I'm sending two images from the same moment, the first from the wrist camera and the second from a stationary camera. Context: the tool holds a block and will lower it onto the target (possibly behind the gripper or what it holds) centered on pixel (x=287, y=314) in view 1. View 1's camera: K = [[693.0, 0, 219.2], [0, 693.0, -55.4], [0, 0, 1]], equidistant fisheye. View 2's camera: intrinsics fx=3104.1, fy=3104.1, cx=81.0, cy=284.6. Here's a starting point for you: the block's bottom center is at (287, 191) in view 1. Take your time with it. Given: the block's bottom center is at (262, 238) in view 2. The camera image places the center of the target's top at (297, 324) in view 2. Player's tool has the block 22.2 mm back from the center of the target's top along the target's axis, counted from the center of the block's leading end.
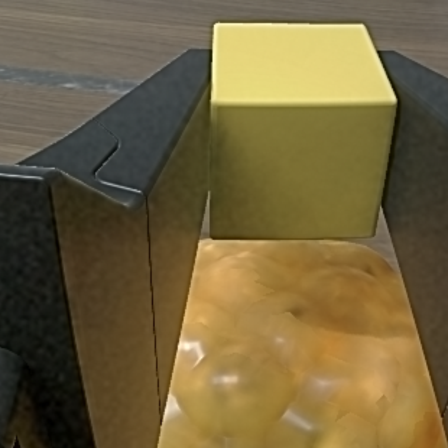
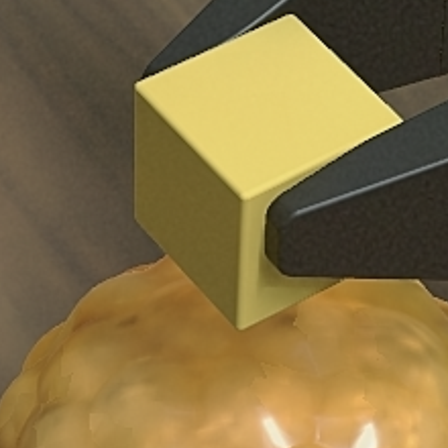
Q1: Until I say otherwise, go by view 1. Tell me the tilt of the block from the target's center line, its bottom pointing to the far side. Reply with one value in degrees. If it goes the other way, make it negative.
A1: 1.3

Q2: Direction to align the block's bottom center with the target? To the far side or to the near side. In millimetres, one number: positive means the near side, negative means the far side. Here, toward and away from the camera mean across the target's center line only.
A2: 6.7

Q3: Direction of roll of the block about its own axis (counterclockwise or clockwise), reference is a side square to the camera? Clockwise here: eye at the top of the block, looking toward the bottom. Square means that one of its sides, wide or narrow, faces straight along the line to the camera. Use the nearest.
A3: Counterclockwise
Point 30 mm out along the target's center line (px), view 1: (298, 177)
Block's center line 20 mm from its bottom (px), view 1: (295, 85)
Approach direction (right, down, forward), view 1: [0.00, 0.96, 0.29]
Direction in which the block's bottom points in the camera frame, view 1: [-0.01, 0.95, 0.31]
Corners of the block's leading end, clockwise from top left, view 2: (132, 219), (285, 147), (394, 258), (238, 334)
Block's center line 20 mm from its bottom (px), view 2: (267, 127)
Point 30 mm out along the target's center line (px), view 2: (303, 172)
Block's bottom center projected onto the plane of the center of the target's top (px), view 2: (259, 349)
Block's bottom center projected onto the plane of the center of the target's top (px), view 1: (280, 287)
